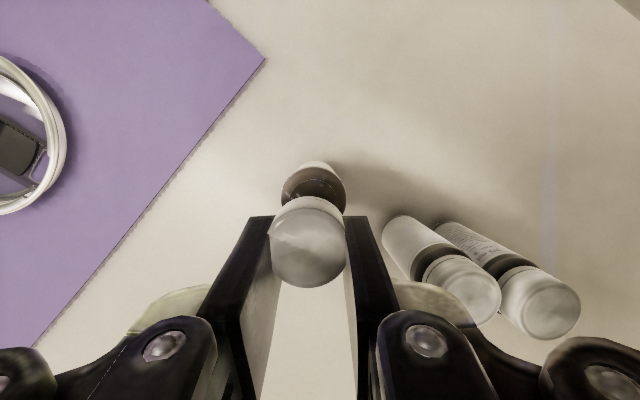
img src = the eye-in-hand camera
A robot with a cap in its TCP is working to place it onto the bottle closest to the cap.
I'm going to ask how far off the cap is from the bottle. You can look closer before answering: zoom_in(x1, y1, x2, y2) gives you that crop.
zoom_in(230, 170, 380, 320)
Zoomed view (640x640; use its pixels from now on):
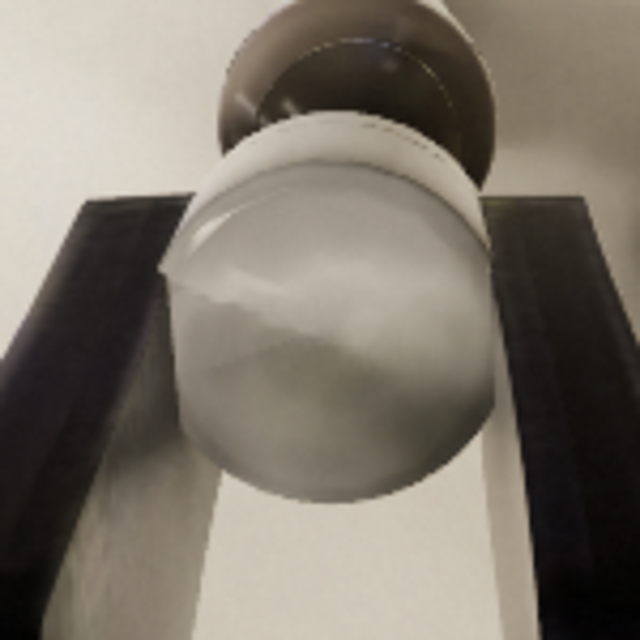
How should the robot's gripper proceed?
Tilt the cap's rear end 2.6° up in the image, pivoting on its leading end. Move the cap 1 mm right and 6 mm up in the image. Then slide it straight on.
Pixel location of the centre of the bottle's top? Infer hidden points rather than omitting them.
(356, 149)
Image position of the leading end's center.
(338, 265)
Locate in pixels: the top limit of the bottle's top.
(355, 45)
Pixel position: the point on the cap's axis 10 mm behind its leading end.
(331, 320)
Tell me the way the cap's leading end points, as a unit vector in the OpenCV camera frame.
[0.01, -0.22, 0.98]
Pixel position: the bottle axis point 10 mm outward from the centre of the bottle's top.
(353, 177)
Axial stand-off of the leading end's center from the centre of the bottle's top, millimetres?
Can't tell exactly from nearly end-on: roughly 9 to 20 mm. A look from the side would help.
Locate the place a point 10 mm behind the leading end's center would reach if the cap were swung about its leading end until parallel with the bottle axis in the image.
(333, 313)
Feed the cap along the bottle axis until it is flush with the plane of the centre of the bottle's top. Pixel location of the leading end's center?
(343, 220)
